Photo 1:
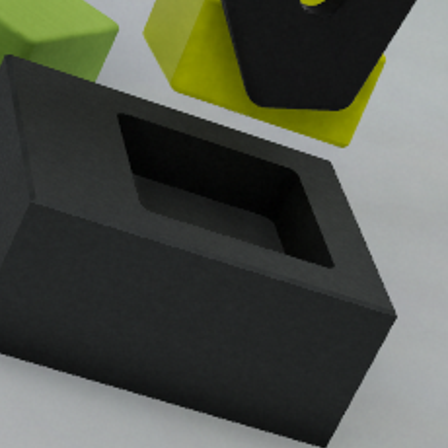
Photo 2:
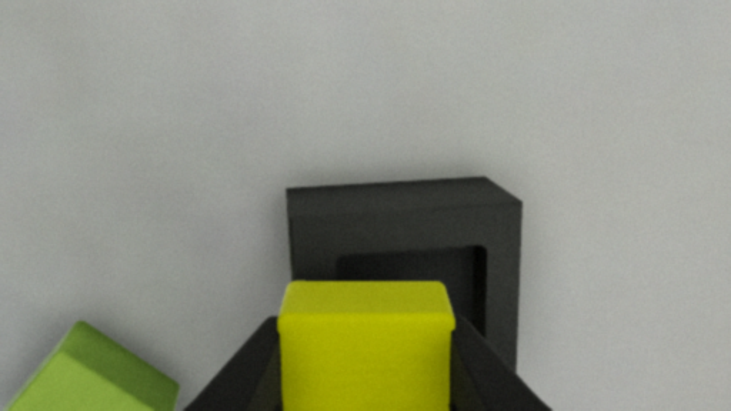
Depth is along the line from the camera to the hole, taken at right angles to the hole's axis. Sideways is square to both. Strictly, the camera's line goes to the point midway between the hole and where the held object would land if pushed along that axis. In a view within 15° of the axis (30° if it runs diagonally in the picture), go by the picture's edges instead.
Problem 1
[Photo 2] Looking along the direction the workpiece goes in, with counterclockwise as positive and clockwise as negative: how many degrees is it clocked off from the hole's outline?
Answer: -2°

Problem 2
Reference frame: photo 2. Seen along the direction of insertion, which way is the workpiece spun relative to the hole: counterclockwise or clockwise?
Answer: It's spun clockwise.

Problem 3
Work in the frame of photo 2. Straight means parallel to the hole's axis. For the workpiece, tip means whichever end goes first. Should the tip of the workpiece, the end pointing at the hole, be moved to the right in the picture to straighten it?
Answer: No

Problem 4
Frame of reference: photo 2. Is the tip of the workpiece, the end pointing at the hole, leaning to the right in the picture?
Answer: Yes

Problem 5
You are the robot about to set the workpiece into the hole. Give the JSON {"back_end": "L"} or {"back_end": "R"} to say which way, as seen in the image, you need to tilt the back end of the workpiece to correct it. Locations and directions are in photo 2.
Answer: {"back_end": "R"}

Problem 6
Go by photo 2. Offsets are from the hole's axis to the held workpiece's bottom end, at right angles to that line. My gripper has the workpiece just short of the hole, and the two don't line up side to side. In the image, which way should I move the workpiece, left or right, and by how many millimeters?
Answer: Right, 11 mm

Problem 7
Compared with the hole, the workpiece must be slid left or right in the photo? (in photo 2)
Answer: Right

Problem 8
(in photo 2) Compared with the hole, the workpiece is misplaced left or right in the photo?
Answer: Left
